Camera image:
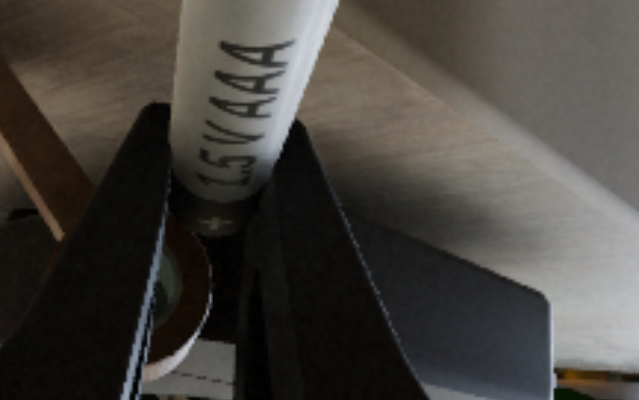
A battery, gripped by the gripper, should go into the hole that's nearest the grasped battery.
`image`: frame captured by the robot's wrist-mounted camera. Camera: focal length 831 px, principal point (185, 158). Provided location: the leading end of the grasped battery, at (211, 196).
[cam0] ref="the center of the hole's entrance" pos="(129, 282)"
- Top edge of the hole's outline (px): (130, 238)
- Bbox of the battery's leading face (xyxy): [164, 154, 257, 240]
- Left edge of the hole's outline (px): (83, 282)
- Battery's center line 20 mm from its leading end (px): (232, 107)
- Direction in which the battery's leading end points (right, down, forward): [-0.06, 0.42, 0.90]
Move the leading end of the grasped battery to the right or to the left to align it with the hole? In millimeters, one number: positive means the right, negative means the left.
-8.9
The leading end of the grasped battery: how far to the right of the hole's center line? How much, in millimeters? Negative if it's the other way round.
8.9
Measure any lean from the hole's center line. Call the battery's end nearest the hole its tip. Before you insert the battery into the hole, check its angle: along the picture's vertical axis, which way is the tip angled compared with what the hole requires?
Down
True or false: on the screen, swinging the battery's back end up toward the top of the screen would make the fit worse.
True
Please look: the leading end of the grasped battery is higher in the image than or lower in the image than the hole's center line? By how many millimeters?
5.8 mm higher
